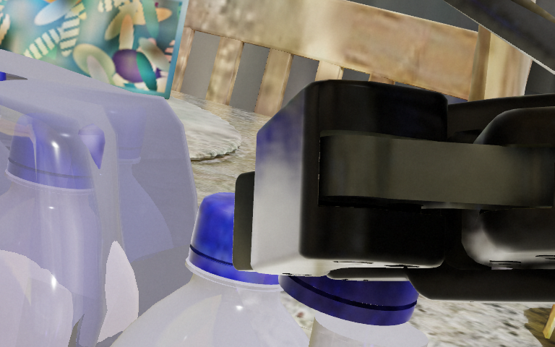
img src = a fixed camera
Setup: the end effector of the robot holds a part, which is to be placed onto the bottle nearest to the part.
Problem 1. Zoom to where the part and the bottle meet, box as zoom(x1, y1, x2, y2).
zoom(210, 47, 510, 347)
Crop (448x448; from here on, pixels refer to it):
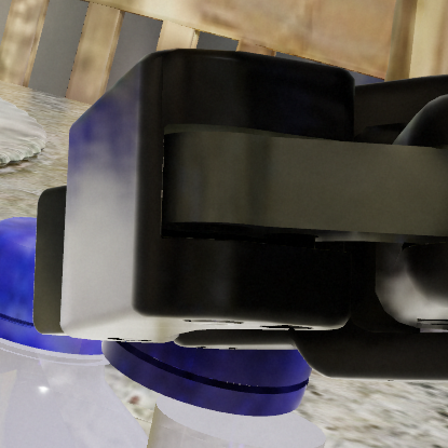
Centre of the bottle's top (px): [241, 418]
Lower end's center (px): [201, 372]
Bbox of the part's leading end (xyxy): [100, 329, 301, 417]
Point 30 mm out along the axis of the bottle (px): [285, 226]
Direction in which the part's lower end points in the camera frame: [-0.26, 0.93, 0.25]
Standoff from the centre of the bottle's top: 7 mm
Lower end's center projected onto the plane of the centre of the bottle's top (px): [191, 415]
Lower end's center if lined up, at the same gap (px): [251, 375]
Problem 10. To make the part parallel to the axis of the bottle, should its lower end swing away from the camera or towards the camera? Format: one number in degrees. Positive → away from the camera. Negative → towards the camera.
-5
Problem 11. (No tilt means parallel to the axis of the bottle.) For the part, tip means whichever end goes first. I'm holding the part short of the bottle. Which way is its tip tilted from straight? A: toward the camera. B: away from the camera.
B
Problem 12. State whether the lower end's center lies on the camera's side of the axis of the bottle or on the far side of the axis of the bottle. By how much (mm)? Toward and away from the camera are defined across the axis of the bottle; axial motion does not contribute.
5 mm to the camera's side
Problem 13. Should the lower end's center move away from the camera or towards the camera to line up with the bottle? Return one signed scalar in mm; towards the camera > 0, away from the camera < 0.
-5
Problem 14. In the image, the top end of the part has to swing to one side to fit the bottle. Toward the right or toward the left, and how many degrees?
Toward the left, 3°
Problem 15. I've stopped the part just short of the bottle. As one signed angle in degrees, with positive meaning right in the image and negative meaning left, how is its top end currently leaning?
3°
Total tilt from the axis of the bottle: 6°
